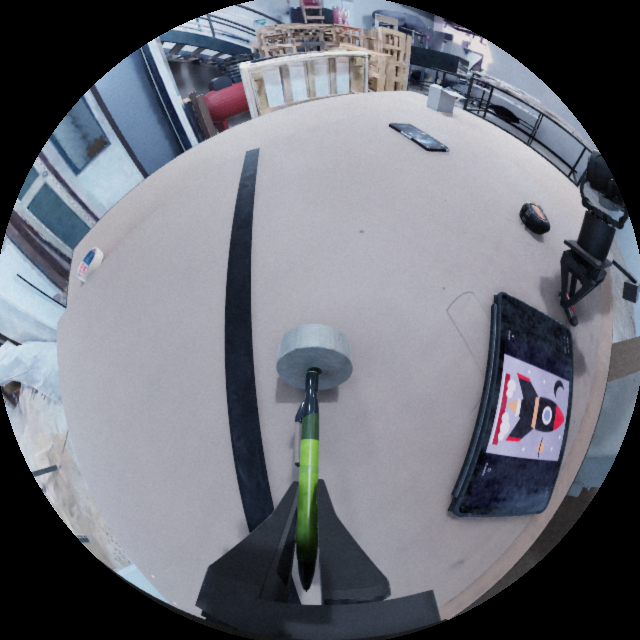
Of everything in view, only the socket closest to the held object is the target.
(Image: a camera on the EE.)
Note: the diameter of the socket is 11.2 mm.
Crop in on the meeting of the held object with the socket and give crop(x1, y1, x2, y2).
crop(270, 340, 370, 440)
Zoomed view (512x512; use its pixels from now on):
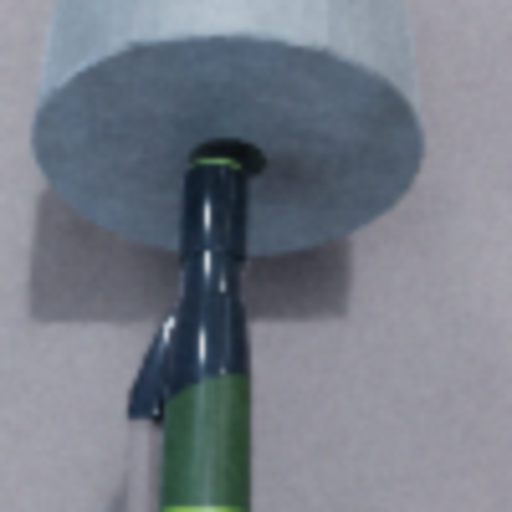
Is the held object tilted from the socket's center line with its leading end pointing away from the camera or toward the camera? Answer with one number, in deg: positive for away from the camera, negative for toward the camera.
-1.2
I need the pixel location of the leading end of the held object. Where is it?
(216, 169)
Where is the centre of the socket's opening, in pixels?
(227, 161)
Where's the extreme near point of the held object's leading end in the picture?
(216, 154)
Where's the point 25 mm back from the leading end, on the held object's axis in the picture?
(210, 325)
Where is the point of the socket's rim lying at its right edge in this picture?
(266, 162)
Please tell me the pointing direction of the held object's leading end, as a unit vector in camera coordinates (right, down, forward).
[0.01, -0.69, 0.72]
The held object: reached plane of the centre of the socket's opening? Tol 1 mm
yes
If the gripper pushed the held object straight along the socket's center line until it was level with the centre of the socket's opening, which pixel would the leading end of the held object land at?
(216, 168)
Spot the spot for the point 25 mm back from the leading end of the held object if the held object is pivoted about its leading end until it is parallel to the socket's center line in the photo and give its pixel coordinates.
(210, 323)
